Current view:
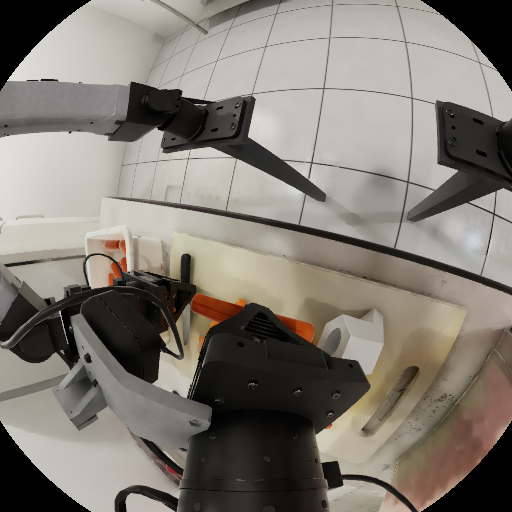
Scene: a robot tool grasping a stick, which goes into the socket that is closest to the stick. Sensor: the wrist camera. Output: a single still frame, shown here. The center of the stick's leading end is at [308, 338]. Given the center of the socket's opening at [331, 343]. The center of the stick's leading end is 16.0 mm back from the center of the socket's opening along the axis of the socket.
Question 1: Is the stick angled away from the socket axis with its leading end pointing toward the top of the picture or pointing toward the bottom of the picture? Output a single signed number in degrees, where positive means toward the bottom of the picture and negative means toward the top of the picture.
-1
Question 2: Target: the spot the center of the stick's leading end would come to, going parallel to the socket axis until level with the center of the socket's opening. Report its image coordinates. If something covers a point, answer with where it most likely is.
[324, 342]
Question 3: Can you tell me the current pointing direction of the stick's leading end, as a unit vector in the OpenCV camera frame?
[0.94, 0.34, 0.09]
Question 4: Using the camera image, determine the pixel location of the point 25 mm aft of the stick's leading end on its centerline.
[282, 331]
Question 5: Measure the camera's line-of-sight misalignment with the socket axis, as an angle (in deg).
60
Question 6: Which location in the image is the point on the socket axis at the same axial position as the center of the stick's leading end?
[314, 339]
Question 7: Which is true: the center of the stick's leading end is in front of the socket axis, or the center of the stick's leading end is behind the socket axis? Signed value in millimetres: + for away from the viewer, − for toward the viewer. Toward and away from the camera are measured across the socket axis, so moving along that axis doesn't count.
12
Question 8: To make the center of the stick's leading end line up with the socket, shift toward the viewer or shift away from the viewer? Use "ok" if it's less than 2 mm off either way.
toward
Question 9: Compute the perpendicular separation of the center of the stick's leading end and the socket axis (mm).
12
